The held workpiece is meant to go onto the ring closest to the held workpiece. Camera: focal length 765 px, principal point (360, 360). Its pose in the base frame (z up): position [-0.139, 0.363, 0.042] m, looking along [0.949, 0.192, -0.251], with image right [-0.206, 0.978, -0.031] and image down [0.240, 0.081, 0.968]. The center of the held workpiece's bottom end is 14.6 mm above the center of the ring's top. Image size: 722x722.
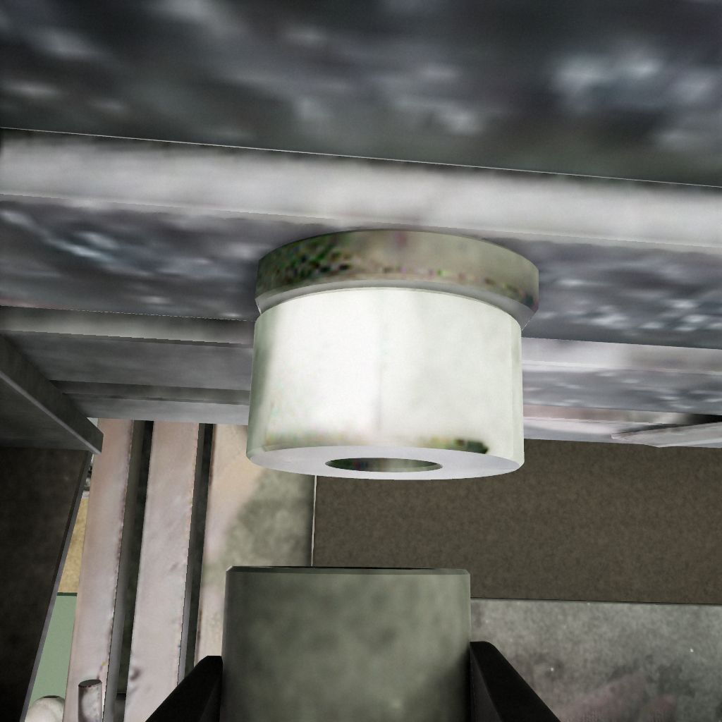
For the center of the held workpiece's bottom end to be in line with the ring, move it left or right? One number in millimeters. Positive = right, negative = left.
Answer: 4.7

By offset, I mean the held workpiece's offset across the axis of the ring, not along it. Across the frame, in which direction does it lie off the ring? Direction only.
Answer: left

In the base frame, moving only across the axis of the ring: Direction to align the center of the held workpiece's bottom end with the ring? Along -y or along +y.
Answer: +y

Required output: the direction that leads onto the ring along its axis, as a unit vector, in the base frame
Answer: [0.00, 0.00, -1.00]

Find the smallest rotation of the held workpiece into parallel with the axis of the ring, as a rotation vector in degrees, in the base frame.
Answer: [1, 0, 0]

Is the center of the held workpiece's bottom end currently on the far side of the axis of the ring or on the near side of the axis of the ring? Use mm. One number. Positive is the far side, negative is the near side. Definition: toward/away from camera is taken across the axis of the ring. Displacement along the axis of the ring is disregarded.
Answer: -0.4
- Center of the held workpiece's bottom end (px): (348, 567)
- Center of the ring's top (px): (383, 465)
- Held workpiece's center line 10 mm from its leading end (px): (347, 642)
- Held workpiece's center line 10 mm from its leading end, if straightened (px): (345, 642)
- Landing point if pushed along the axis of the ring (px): (351, 464)
